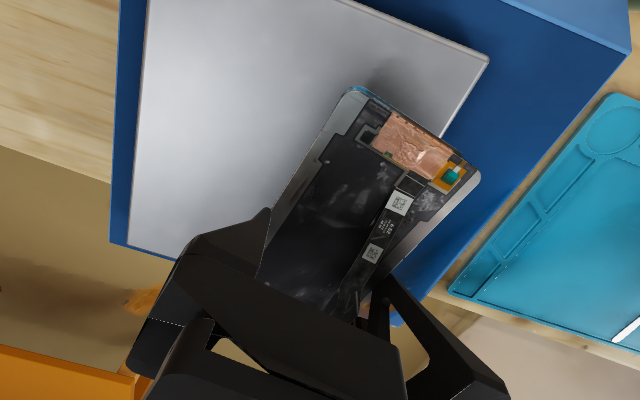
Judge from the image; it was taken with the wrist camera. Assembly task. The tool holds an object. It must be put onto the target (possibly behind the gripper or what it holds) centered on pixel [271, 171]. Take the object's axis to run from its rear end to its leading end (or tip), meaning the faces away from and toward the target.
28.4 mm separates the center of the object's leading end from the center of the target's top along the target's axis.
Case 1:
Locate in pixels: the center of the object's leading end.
(325, 248)

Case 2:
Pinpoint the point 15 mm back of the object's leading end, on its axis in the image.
(324, 268)

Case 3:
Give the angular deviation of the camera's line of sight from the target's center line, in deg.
29.1

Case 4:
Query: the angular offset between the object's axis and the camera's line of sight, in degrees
39.0

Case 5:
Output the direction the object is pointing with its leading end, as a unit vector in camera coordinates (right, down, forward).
[0.05, -0.50, 0.86]

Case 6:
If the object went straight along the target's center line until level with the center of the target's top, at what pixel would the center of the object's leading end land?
(328, 219)

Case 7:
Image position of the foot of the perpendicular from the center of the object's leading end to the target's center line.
(259, 197)

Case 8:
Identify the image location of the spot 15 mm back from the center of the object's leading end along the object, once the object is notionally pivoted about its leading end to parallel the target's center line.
(324, 268)

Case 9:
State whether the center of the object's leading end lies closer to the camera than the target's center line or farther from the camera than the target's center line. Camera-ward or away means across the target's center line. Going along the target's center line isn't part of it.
farther

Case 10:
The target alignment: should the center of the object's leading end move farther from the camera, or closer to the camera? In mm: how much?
22.4 mm closer

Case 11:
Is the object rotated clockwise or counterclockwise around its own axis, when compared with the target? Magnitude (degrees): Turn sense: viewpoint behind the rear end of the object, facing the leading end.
9.9° clockwise

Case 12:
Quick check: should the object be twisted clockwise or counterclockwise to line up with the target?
counterclockwise

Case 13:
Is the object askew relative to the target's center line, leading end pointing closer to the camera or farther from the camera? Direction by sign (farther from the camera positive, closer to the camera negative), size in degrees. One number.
1.2

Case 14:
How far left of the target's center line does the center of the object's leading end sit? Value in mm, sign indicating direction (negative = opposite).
-39.6

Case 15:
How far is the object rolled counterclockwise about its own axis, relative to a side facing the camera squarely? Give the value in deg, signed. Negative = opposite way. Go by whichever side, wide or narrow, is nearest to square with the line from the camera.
-29.4

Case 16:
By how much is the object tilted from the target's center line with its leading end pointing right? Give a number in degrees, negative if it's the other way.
-1.0

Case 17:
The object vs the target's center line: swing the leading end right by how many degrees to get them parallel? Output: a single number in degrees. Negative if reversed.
1.0
